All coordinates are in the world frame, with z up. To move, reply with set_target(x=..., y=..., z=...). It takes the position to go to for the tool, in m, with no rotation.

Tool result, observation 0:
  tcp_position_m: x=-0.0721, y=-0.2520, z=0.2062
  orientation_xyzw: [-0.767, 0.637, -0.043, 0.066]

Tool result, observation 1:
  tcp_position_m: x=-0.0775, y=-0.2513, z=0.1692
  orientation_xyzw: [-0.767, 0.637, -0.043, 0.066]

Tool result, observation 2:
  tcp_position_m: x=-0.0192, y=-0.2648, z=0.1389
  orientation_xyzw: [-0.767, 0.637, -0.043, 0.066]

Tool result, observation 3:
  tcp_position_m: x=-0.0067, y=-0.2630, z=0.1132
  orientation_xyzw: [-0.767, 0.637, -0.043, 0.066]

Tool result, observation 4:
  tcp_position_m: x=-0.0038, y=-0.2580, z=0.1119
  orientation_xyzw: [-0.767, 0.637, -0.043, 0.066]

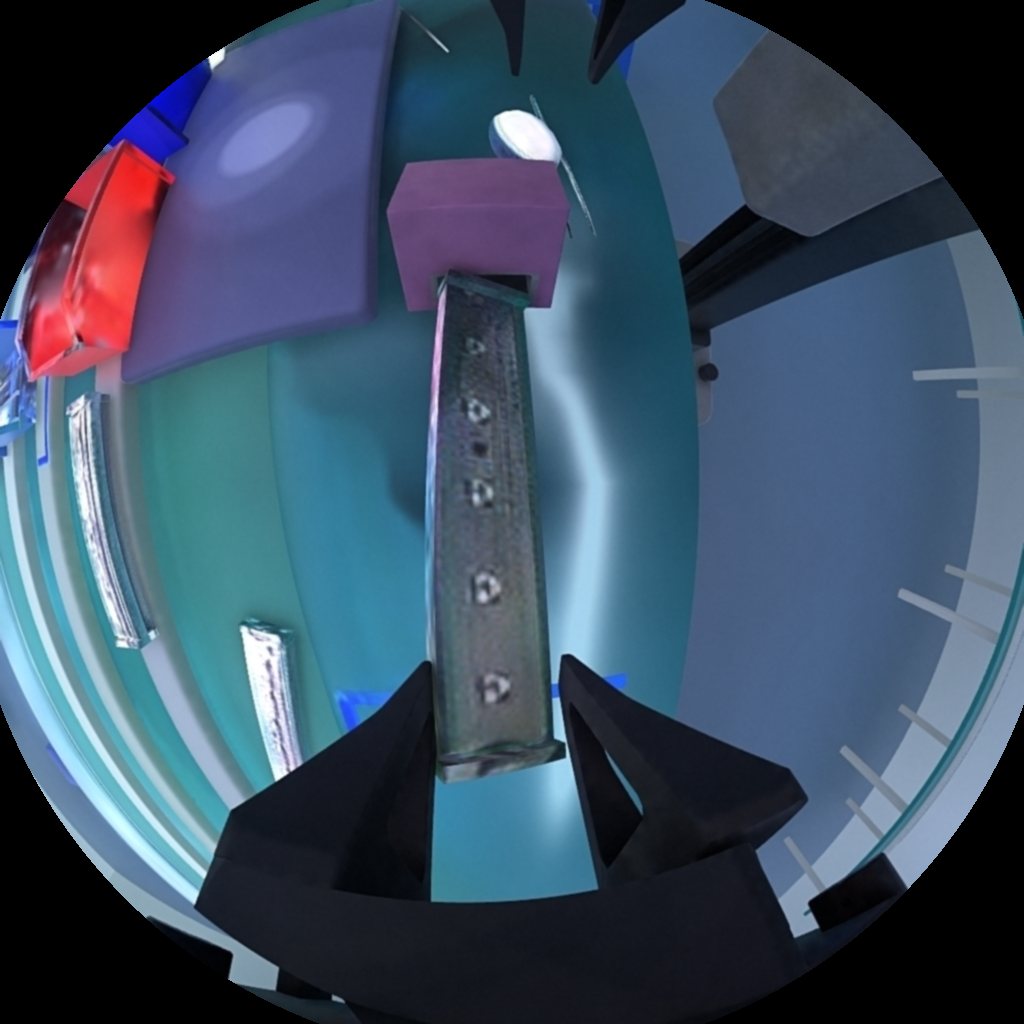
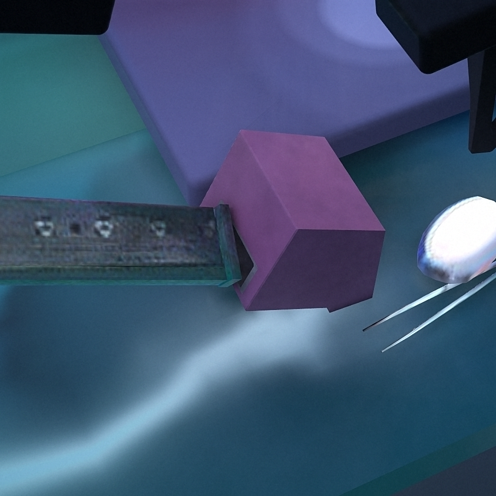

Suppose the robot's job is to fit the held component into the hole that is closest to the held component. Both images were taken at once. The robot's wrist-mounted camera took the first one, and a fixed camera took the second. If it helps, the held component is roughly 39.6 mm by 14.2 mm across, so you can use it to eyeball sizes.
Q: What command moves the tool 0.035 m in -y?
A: set_target(x=-0.0038, y=-0.2930, z=0.1119)

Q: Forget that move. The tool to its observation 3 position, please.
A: set_target(x=-0.0067, y=-0.2630, z=0.1132)
